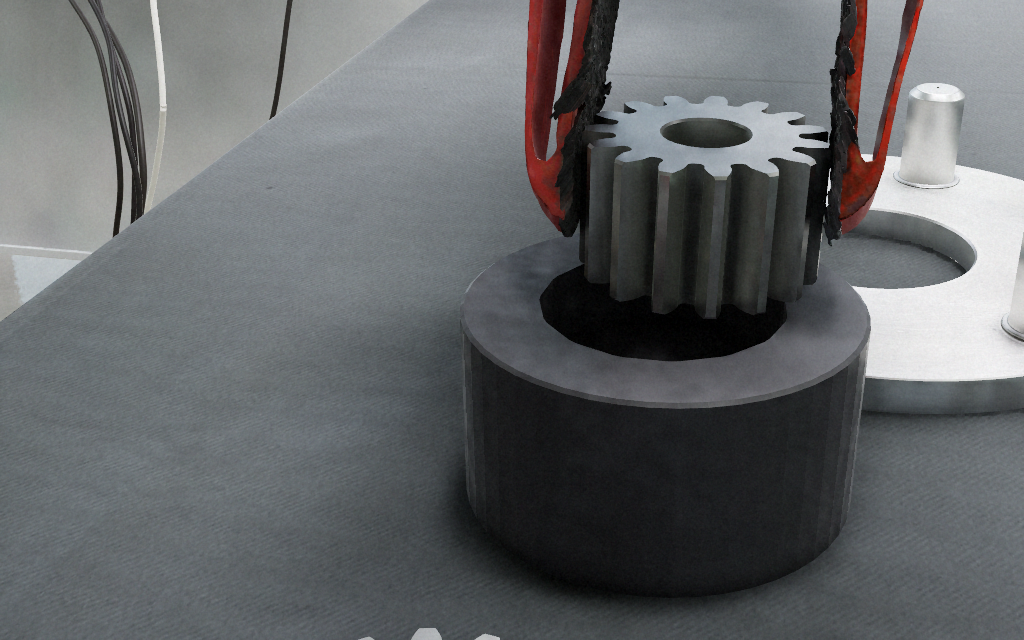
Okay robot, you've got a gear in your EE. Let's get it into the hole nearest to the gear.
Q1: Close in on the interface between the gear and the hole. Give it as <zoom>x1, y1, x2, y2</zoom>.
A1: <zoom>400, 0, 990, 590</zoom>
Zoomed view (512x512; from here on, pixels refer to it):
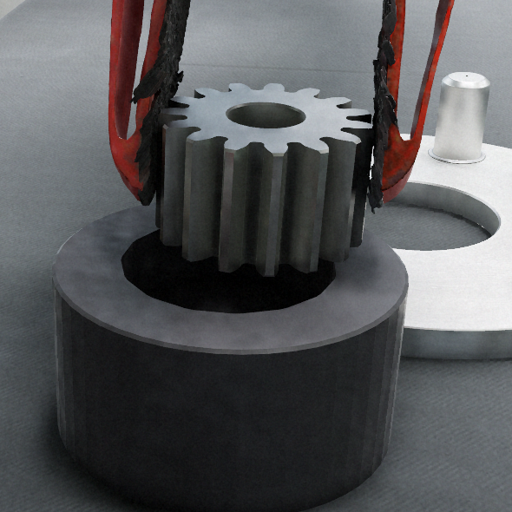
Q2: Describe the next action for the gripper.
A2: Shift the gear 5.8 mm left and 8.2 mm to the near side. Then push it straight in.
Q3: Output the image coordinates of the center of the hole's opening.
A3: [227, 262]
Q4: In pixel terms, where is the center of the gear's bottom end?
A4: [257, 230]
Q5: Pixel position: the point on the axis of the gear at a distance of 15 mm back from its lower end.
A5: [262, 163]
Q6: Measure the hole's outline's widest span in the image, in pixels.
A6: 215
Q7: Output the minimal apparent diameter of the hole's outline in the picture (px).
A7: 93
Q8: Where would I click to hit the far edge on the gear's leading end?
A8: [258, 190]
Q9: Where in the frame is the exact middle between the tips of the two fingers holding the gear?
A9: [257, 204]
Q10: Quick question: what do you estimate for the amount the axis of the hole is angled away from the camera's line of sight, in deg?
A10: 64
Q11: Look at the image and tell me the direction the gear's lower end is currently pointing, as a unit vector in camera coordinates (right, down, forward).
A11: [0.00, 0.89, 0.46]
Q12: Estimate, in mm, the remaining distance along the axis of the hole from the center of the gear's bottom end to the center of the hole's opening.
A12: 3.7 mm
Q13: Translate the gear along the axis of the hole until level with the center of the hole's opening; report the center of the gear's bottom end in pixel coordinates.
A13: [256, 247]
